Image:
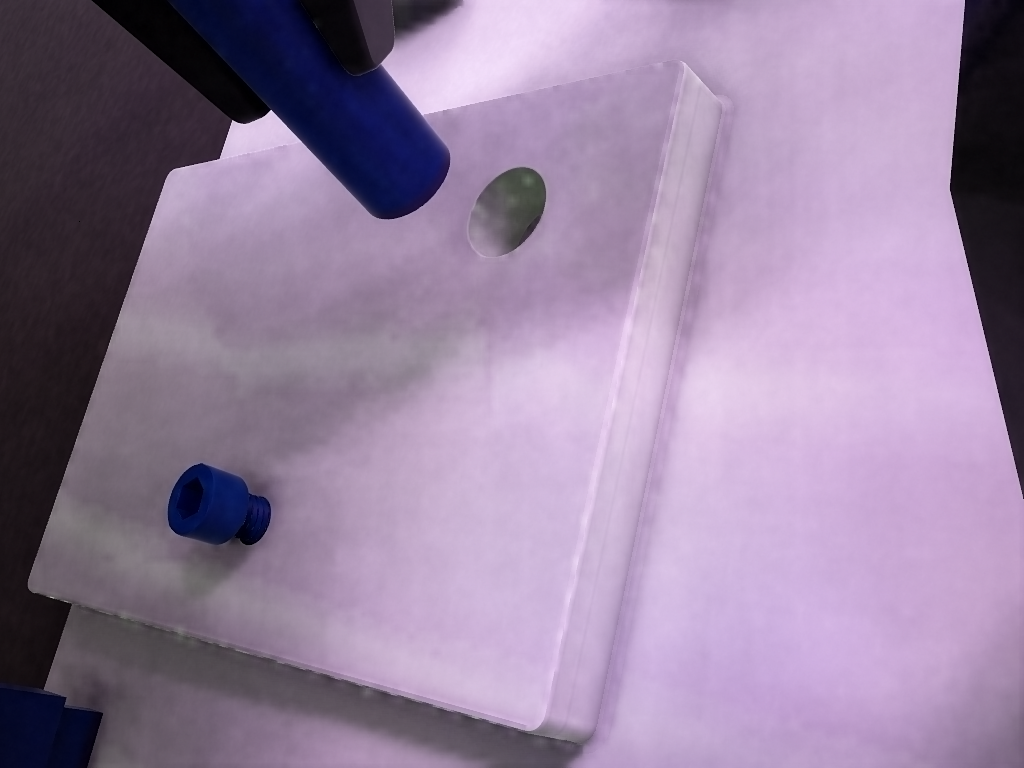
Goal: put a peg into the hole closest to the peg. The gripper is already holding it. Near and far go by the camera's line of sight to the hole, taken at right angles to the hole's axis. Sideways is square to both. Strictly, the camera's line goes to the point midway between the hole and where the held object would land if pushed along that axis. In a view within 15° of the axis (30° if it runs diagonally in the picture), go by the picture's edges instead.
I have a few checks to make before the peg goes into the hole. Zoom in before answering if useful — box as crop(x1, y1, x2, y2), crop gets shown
crop(130, 0, 750, 620)
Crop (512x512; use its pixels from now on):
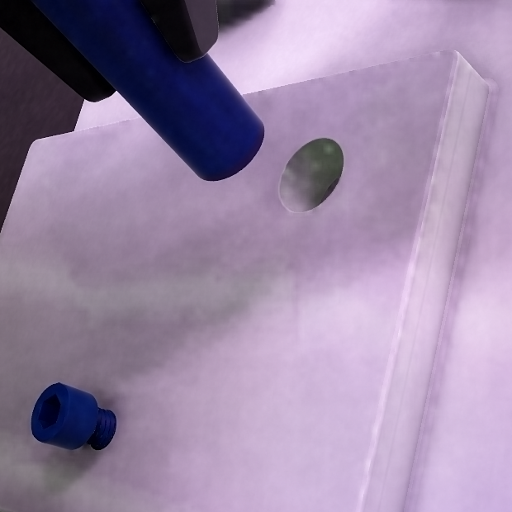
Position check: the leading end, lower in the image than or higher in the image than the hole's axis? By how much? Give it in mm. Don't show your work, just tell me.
lower, 5.0 mm
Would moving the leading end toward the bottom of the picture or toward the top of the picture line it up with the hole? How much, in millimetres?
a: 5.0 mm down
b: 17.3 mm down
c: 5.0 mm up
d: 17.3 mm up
c
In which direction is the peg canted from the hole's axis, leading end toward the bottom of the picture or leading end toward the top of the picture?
down
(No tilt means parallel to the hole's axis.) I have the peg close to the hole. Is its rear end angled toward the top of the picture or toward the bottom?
Top
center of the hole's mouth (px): (310, 174)
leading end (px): (229, 148)
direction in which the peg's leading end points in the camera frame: [0.47, 0.48, 0.74]
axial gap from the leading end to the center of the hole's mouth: 21.4 mm
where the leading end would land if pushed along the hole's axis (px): (300, 197)
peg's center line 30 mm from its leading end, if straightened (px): (106, 62)
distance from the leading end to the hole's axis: 5.2 mm
